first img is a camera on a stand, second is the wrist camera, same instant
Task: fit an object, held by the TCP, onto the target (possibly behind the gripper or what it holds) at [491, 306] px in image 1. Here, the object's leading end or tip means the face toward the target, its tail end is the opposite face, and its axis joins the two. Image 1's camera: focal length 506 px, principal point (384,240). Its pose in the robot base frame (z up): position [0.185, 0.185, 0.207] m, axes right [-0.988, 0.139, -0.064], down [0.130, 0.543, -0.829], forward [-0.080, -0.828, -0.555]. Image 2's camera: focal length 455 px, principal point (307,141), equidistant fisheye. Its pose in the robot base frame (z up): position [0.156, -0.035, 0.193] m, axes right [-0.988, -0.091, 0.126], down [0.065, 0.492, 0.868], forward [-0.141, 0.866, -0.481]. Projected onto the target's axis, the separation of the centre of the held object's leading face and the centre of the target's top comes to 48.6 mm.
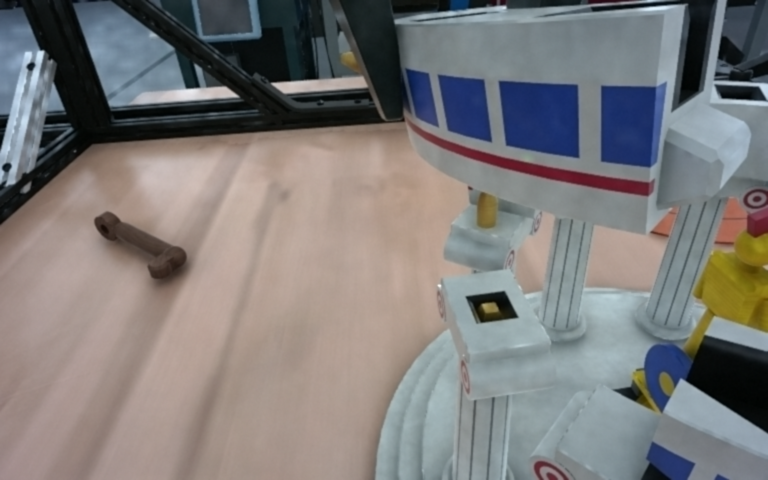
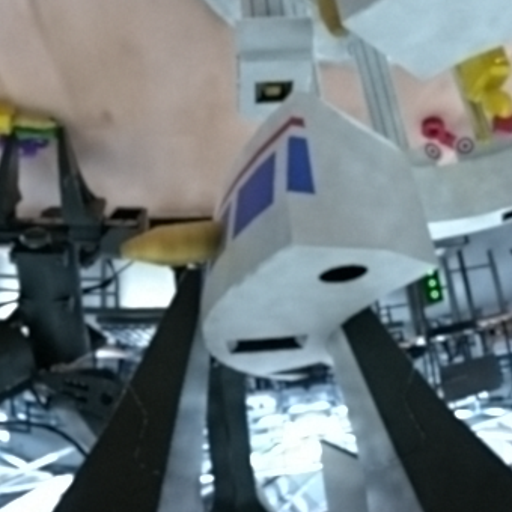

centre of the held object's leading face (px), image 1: (498,143)
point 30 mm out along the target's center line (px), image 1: (497,215)
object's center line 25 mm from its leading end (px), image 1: (497,27)
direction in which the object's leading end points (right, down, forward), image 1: [0.10, 0.90, 0.42]
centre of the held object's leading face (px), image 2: (289,240)
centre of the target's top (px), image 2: (273,92)
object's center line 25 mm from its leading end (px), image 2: (300,332)
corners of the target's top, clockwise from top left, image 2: (235,61), (314,58), (305,118), (239,122)
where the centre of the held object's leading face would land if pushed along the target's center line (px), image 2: (272,89)
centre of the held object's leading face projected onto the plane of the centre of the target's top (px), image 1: (488,302)

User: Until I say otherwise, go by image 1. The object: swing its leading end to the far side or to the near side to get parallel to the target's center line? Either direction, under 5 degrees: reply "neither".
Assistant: far side

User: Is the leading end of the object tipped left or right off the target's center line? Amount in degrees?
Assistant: right, 4 degrees

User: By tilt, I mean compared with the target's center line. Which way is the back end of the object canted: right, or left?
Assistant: It's canted left.

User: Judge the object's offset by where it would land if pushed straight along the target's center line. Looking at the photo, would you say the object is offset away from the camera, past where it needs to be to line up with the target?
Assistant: Yes

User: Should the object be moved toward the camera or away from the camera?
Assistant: toward the camera

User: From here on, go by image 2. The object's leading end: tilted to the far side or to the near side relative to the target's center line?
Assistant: far side

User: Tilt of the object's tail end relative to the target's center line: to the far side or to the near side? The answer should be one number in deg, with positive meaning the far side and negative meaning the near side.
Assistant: -9
